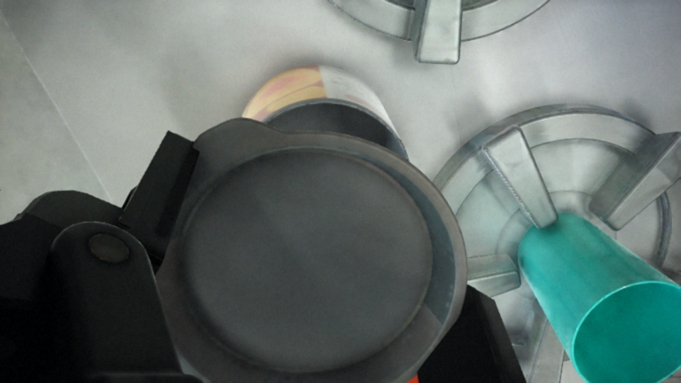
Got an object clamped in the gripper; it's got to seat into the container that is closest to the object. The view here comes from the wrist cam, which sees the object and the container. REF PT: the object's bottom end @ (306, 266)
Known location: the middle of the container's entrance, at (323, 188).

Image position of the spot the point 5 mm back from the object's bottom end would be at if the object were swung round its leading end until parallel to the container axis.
(307, 278)

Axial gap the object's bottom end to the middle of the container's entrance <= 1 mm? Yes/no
No

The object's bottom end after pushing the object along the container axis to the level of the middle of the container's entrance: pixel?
(296, 149)

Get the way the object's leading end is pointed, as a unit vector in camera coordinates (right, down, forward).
[-0.08, -0.38, 0.92]

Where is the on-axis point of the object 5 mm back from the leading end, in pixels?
(307, 278)

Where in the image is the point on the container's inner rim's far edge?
(333, 265)

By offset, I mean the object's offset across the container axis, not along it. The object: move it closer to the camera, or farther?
Farther

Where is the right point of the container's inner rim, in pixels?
(410, 176)

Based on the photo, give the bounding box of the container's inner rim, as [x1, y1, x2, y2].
[235, 103, 408, 265]
